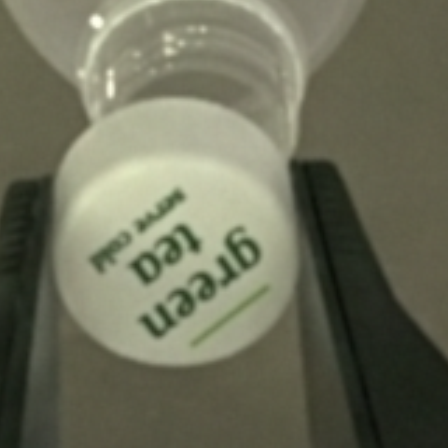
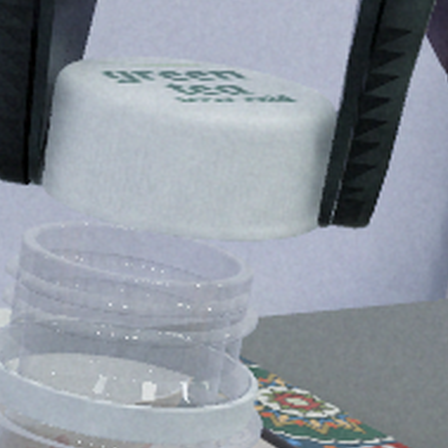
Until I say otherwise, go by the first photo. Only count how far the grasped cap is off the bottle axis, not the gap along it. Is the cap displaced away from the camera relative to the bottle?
Yes

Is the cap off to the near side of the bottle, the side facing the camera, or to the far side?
far

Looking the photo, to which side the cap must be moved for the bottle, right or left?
Right

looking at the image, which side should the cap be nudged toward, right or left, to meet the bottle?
right

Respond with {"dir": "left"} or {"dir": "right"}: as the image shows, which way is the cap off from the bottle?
{"dir": "left"}

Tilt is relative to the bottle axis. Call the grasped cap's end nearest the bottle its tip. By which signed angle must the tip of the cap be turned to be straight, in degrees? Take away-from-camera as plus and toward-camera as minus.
-4°

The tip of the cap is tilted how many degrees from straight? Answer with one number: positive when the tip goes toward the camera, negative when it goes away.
-4°
